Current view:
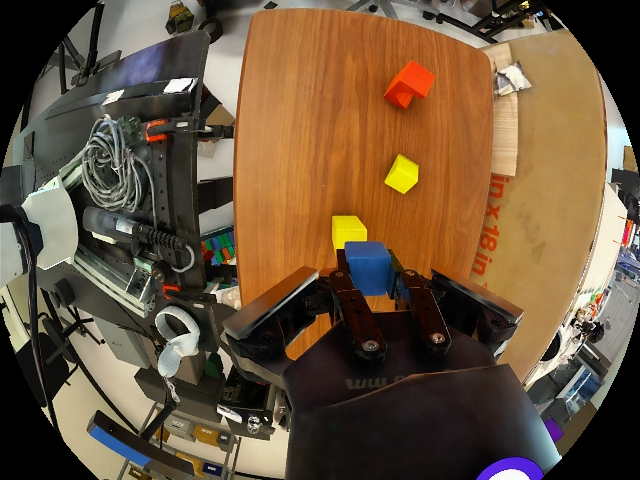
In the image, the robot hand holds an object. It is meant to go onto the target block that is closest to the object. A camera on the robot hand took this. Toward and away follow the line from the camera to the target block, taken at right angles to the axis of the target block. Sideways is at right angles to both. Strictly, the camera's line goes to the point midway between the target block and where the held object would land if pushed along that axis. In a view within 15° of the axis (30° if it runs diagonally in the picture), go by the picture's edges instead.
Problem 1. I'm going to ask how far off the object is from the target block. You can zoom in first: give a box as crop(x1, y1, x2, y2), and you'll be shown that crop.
crop(310, 200, 410, 300)
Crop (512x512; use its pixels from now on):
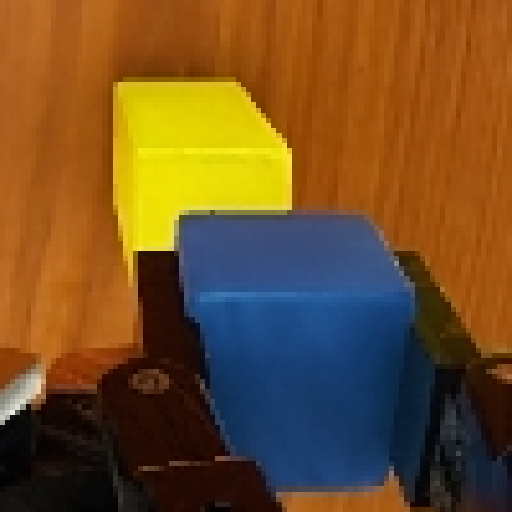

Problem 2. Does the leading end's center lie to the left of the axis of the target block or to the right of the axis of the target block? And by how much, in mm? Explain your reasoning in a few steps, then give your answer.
Leading end at (265, 300), target block at (213, 226)
Gap along the axis ≈ 35.8 mm
Pushed straight on, it lands at (228, 223)
Its miss has a component of 15.8 px right
Scale that way ≈ 5.47 px/mm
Offset = 15.8 / 5.47 = 2.9 mm
Final answer: 2.9 mm right

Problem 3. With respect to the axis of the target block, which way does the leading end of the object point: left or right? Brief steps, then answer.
Leading end at (265, 300)
30 mm back along its center line: (294, 397)
If it were straight, that would be at (307, 389)
The difference has a component of 14.8 px left
At about 7.66 px/mm, that's 14.8 / 7.66 = 1.9 mm
Its back end leans asin(1.9 / 30) = 4° that way, so its leading end points right
Final answer: Right

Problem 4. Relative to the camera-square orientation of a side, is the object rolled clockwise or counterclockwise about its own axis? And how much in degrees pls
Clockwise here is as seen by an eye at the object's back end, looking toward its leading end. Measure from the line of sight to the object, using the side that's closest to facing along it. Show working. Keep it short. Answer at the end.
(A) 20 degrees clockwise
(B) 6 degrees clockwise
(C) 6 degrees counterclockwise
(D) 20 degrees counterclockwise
Across its leading end, its midline runs from (168, 298) to (359, 301)
Square to the camera, that would run from (172, 328) to (358, 270)
So it's rolled about 20° clockwise
Final answer: A

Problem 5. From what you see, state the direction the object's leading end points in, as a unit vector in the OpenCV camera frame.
[0.04, -0.35, 0.94]

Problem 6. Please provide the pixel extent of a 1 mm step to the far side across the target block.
5.1
